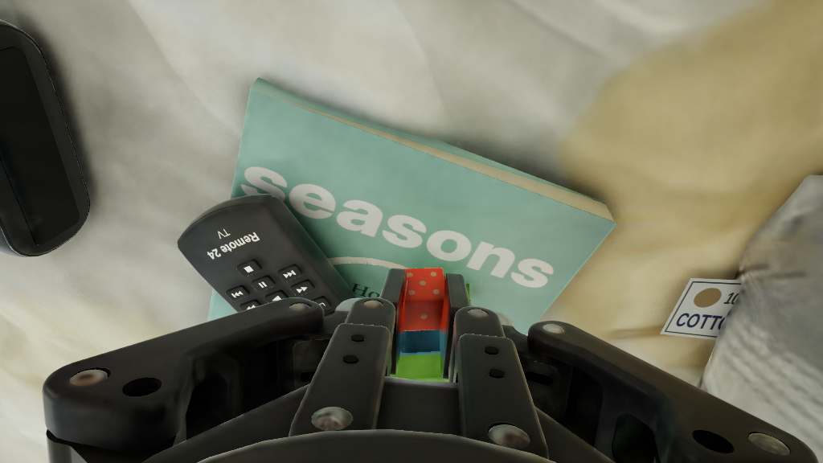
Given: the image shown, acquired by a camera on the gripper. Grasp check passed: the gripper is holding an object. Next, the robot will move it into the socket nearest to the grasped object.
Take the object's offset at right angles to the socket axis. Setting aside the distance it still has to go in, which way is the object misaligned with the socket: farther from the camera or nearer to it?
Nearer
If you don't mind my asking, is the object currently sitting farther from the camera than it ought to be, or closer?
closer
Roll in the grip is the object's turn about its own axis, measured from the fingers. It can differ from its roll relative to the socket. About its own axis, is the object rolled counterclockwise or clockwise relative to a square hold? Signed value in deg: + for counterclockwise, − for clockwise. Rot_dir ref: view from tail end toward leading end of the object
+9
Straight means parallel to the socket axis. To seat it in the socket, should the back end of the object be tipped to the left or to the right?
left
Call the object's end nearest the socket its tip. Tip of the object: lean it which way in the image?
Right
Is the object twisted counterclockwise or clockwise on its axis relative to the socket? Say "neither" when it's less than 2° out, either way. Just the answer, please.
Counterclockwise
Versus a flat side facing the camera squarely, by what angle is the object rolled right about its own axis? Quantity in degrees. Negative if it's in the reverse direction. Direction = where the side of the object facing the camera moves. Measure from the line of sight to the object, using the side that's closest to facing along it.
+9
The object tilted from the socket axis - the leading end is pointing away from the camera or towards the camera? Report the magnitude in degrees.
Towards, 9°
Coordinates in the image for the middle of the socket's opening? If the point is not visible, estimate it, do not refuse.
(423, 330)
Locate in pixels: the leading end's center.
(420, 314)
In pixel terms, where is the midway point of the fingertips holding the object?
(424, 298)
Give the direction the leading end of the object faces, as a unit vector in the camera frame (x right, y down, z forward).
[-0.04, 0.77, 0.63]
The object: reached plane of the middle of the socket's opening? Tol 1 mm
No
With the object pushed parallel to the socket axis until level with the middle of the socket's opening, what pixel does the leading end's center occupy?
(428, 336)
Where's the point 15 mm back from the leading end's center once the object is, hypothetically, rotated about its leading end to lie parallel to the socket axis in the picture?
(413, 293)
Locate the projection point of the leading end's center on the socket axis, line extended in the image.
(415, 307)
